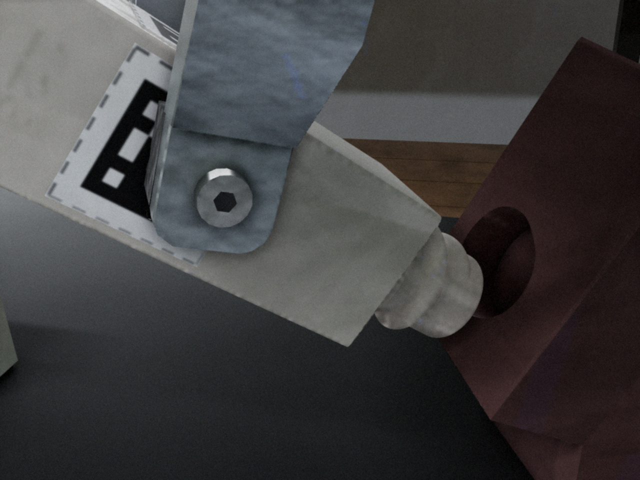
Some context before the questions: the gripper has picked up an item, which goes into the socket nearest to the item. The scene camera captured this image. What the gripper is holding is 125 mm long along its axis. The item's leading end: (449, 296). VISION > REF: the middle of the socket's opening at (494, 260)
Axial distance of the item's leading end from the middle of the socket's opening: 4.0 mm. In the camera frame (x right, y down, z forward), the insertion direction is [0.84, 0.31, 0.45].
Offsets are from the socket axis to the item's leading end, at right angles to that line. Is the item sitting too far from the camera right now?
Yes

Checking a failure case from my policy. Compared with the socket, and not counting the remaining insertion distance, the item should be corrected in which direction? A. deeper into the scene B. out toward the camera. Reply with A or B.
B

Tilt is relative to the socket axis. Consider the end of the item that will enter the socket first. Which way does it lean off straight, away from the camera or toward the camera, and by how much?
Away from the camera, 2°

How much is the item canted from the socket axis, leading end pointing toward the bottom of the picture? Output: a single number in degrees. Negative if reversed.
7
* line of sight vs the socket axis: 50 degrees
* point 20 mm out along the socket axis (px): (424, 232)
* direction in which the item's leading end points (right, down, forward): [0.77, 0.42, 0.48]
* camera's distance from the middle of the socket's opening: 16.5 cm
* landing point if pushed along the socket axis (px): (462, 301)
